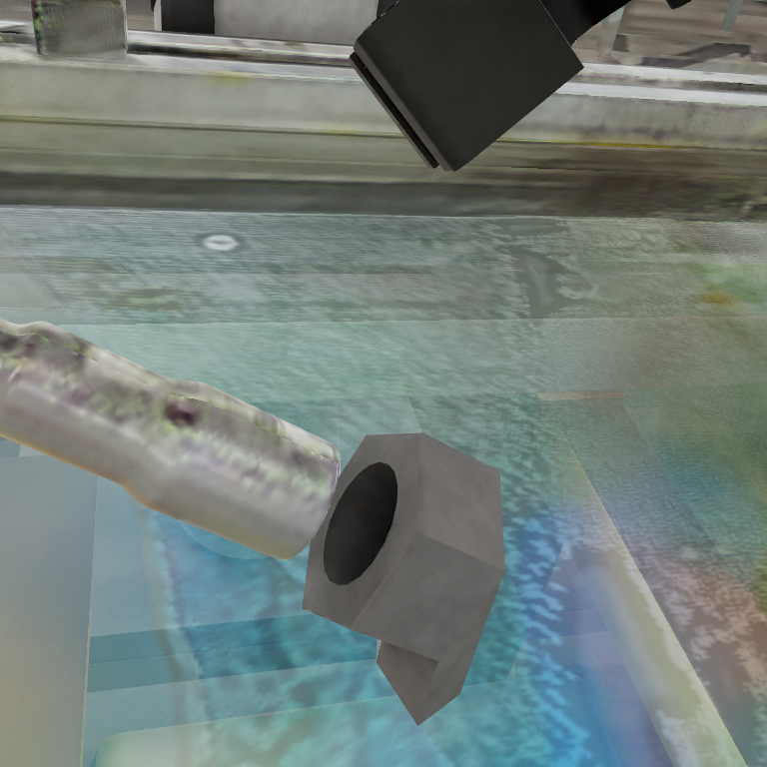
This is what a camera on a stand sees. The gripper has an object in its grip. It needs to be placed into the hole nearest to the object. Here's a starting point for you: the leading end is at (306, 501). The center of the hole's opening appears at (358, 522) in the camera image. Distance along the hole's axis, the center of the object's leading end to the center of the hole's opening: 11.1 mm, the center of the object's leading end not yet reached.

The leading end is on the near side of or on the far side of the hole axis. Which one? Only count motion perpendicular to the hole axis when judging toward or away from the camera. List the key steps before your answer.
Leading end at (306, 501), hole at (358, 522)
Gap along the axis ≈ 11.1 mm
Pushed straight in, it lands at (354, 521)
Its miss has a component of 4.2 px to the far side
Scale that way ≈ 2.29 px/mm
Offset = 4.2 / 2.29 = 1.8 mm
So: Far side
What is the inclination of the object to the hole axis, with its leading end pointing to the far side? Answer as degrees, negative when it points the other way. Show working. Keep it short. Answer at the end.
Leading end at (306, 501)
50 mm back along its center line: (53, 389)
If it were straight, that would be at (52, 392)
The difference has a component of 0.3 px to the far side
At about 0.51 px/mm, that's 0.3 / 0.51 = 0.6 mm
Its back end leans asin(0.6 / 50) = 1° that way, so its leading end points to the near side
So: -1
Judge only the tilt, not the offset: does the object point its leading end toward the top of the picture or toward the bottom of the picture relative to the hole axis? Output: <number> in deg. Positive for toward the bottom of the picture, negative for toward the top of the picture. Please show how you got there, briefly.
Leading end at (306, 501)
50 mm back along its center line: (53, 389)
If it were straight, that would be at (52, 392)
The difference has a component of 2.8 px toward the top of the picture
At about 6.09 px/mm, that's 2.8 / 6.09 = 0.5 mm
Its back end leans asin(0.5 / 50) = 1° that way, so its leading end points toward the bottom of the picture
So: 1
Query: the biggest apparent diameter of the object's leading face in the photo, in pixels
126
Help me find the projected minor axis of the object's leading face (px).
47
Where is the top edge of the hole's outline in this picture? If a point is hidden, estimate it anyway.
(384, 462)
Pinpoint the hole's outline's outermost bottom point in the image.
(332, 583)
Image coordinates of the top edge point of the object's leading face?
(332, 443)
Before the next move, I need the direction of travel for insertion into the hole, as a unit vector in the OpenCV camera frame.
[0.81, 0.42, 0.41]
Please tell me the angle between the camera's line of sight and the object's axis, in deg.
68
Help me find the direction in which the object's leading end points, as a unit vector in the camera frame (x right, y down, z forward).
[0.81, 0.43, 0.40]
